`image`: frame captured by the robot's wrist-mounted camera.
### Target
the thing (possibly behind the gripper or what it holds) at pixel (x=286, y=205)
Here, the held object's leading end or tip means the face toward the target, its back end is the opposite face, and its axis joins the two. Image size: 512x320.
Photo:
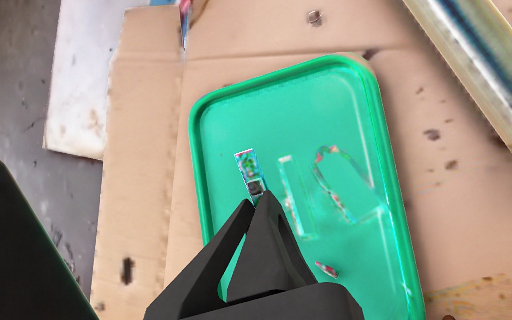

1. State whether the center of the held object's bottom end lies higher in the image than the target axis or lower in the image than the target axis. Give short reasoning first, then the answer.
Leading end at (262, 197), target at (286, 205)
Gap along the axis ≈ 41.2 mm
Pushed straight in, it lands at (283, 193)
Its miss has a component of 12.5 px toward the top of the picture
Scale that way ≈ 1.45 px/mm
Offset = 12.5 / 1.45 = 8.6 mm
Final answer: Higher

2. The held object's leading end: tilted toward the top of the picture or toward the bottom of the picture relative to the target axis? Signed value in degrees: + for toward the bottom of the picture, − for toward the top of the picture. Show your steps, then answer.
Leading end at (262, 197)
10 mm back along its center line: (257, 204)
If it were straight, that would be at (255, 199)
The difference has a component of 5.2 px toward the bottom of the picture
At about 1.89 px/mm, that's 5.2 / 1.89 = 2.8 mm
Its back end leans asin(2.8 / 10) = 16° that way, so its leading end points toward the top of the picture
Final answer: -16

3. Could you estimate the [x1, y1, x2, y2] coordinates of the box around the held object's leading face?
[234, 147, 289, 244]

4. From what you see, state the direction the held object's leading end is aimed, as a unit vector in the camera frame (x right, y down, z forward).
[0.27, -0.22, 0.94]

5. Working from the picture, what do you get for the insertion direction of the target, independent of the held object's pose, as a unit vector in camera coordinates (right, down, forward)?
[0.38, 0.04, 0.92]

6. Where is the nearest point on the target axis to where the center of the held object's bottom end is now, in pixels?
(265, 213)
